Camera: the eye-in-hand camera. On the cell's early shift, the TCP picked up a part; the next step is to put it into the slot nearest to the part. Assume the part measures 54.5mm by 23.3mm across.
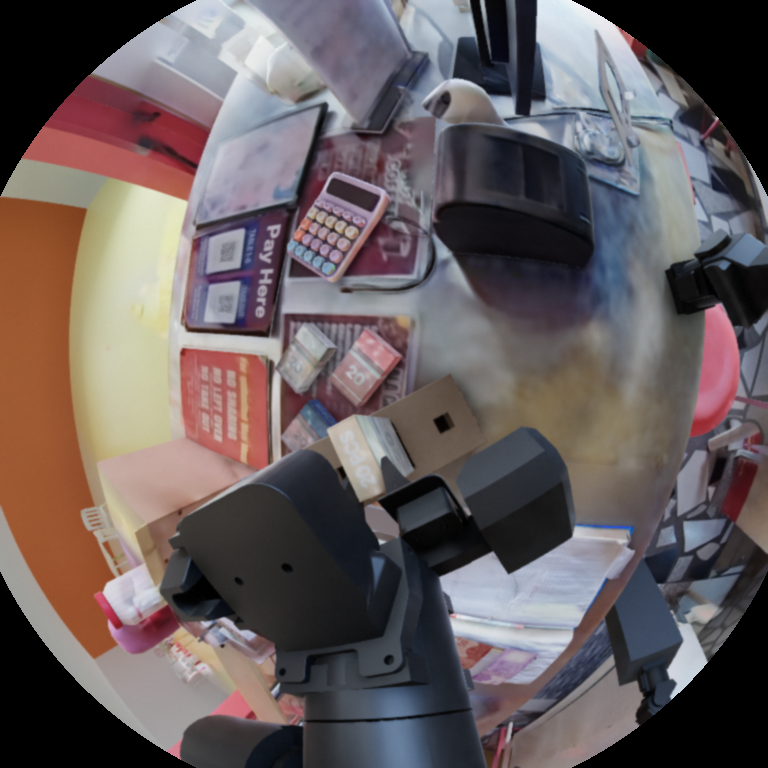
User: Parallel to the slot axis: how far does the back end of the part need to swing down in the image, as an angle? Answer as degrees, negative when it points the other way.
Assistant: -4
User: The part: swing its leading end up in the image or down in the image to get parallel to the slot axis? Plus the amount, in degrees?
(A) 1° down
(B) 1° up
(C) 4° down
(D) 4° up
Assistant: C
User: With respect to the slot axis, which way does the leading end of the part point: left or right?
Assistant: right
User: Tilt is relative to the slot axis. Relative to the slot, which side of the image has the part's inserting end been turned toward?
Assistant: Right
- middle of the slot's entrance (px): (393, 449)
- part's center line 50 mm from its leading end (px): (373, 454)
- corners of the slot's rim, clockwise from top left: (370, 430), (391, 419), (416, 468), (395, 479)
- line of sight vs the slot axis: 1°
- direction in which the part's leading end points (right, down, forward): [0.28, 0.14, 0.95]
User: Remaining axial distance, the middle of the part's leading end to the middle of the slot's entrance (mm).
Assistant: Can't tell exactly from nearly end-on: about 6 to 37 mm. A side view would settle it.
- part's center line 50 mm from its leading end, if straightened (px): (388, 450)
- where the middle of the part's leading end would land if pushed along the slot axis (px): (391, 449)
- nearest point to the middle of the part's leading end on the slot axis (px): (393, 449)
